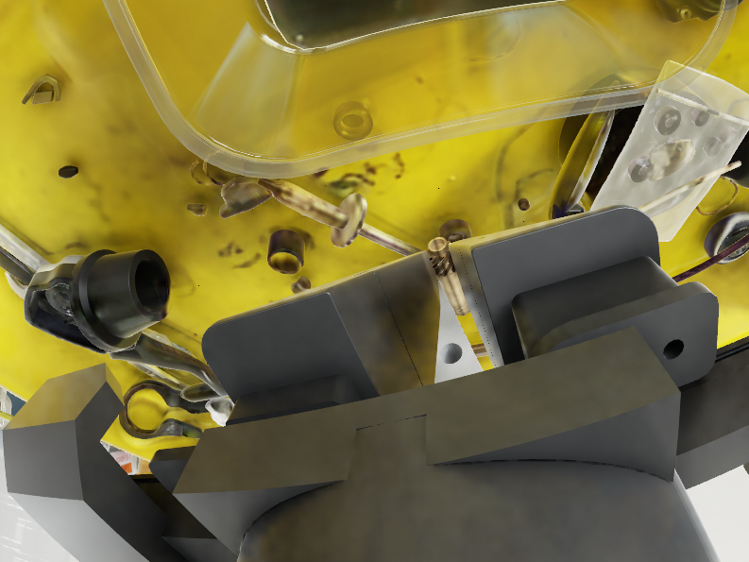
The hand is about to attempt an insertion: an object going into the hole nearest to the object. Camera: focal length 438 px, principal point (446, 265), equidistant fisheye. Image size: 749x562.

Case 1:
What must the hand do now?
Swing the object's tail end 4° to the near side, pivoting on its leading end. Move the object 1.03 cm left and 0.87 cm to the near side. Then guide it straight in.
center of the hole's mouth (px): (450, 353)
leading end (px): (462, 308)
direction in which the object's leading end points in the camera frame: [0.25, 0.65, 0.71]
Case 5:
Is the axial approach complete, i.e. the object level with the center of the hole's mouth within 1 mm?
no
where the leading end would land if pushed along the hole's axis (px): (468, 323)
